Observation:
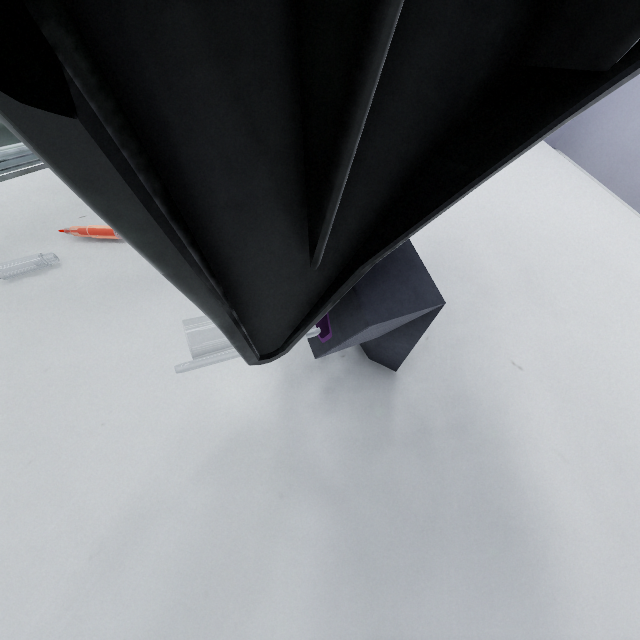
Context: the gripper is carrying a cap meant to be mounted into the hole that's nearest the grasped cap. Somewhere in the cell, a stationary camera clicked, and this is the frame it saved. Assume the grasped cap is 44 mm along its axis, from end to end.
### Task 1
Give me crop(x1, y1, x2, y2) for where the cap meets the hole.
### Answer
crop(130, 200, 360, 430)
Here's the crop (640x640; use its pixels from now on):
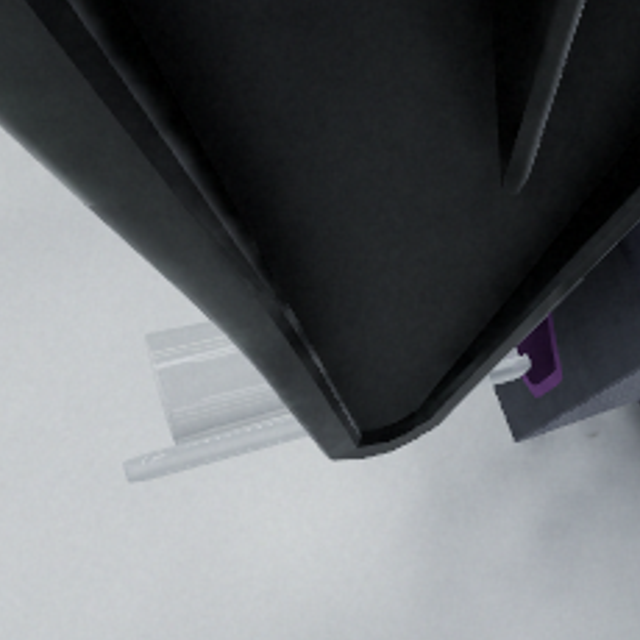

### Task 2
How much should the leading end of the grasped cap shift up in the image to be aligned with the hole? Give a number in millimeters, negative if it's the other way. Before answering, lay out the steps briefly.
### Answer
Leading end at [503, 320], hole at [519, 316]
Gap along the axis ≈ 2.0 mm
Pushed straight in, it lands at [516, 317]
Its miss has a component of 0.2 px down in the image
Scale that way ≈ 7.53 px/mm
Offset = 0.2 / 7.53 = 0.0 mm
Final answer: 0.0

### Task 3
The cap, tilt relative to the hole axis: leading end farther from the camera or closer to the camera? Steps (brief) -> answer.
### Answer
Leading end at [503, 320]
30 mm back along its center line: [263, 380]
If it were straight, that would be at [264, 374]
The difference has a component of 2.2 px farther from the camera
At about 1.41 px/mm, that's 2.2 / 1.41 = 1.6 mm
Its back end leans asin(1.6 / 30) = 3° that way, so its leading end points closer to the camera
Final answer: Closer

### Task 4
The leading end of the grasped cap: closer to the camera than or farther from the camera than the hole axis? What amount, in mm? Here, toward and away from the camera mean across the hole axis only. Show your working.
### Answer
Leading end at [503, 320], hole at [519, 316]
Gap along the axis ≈ 2.0 mm
Pushed straight in, it lands at [516, 317]
Its miss has a component of 3.0 px farther from the camera
Scale that way ≈ 3.87 px/mm
Offset = 3.0 / 3.87 = 0.8 mm
Final answer: Farther, 0.8 mm

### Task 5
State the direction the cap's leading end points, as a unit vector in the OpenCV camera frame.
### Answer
[0.85, -0.23, 0.48]

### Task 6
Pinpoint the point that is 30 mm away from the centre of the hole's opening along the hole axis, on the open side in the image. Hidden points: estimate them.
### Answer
[284, 369]

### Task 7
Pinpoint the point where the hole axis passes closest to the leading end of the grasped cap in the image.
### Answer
[506, 319]
